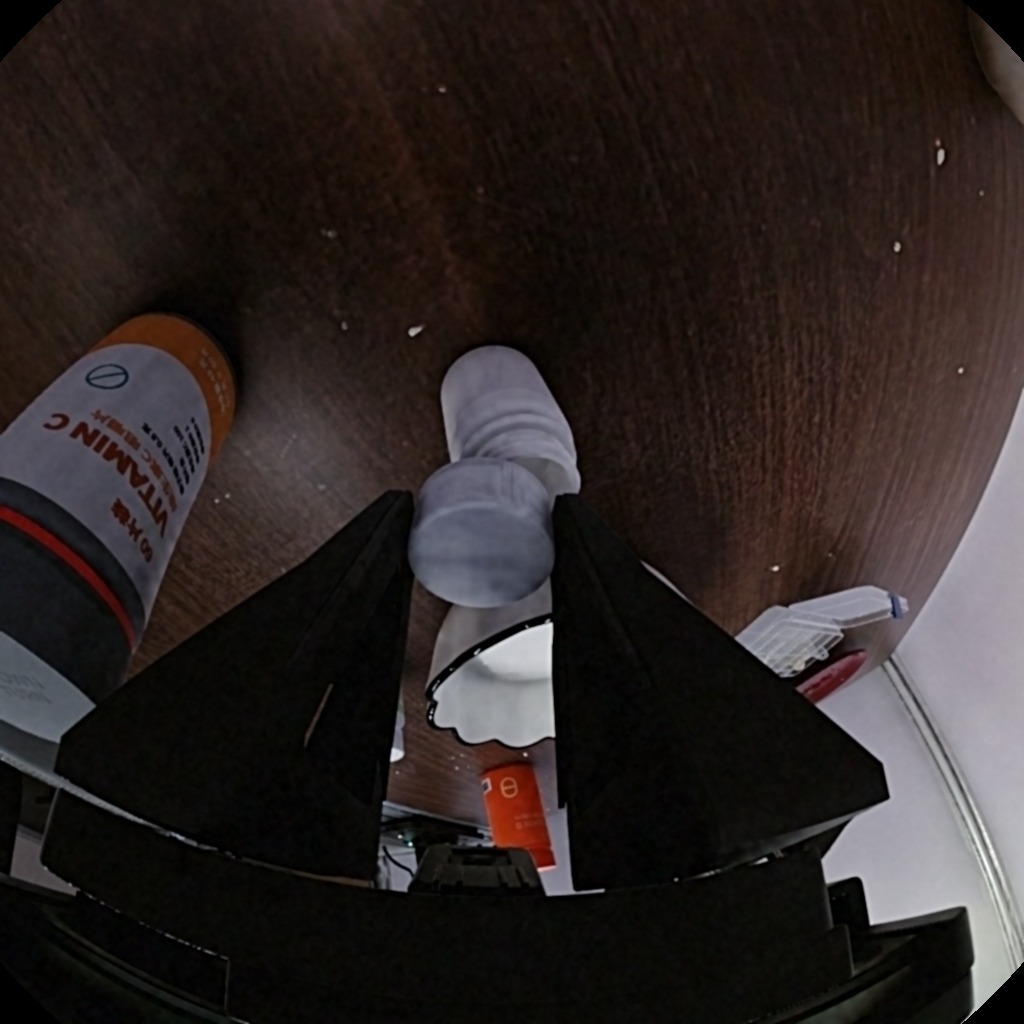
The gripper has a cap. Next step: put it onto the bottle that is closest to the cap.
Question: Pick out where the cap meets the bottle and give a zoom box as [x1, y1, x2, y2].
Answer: [300, 290, 680, 670]
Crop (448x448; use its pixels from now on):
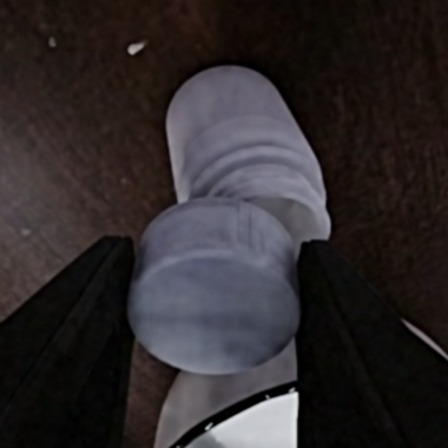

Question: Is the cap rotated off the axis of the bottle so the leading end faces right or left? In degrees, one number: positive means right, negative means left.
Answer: 9

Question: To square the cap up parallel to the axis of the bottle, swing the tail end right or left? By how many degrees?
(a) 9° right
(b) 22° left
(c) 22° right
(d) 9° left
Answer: a

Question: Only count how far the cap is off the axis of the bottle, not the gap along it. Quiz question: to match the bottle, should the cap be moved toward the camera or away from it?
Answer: Away from it

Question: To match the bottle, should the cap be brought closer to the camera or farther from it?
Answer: Farther

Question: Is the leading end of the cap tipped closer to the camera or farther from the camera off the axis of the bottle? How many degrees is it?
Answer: farther, 6°

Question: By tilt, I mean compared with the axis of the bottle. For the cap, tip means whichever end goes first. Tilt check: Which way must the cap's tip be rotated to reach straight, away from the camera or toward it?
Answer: The tip must be rotated 6° toward the camera.
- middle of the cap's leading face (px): [216, 263]
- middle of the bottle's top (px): [268, 244]
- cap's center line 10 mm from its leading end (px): [214, 300]
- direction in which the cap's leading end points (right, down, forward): [-0.01, -0.62, 0.78]
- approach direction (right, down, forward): [-0.19, -0.66, 0.73]
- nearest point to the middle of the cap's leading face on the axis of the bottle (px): [274, 260]
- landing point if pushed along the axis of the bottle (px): [212, 246]
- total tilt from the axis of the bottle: 11°
